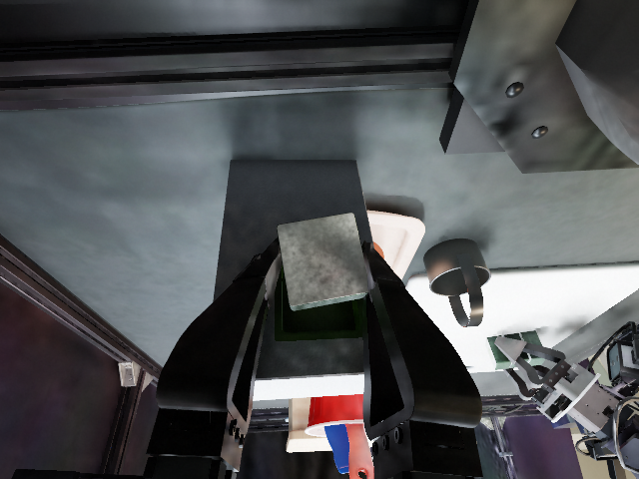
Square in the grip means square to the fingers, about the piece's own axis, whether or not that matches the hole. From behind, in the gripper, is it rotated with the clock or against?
against
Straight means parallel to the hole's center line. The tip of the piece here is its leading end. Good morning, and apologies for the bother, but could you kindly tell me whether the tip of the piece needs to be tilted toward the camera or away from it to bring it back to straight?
Toward
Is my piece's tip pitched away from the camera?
Yes.
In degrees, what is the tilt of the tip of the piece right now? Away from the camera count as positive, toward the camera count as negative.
+21°
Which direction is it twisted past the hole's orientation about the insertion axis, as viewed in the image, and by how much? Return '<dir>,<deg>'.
counterclockwise,7
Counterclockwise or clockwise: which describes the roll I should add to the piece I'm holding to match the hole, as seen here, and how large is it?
Clockwise, 7°.
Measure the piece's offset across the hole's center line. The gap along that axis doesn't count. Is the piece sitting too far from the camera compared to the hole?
Yes
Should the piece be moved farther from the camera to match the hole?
No
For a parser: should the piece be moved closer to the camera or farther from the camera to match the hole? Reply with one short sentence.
It should be moved closer to the camera.
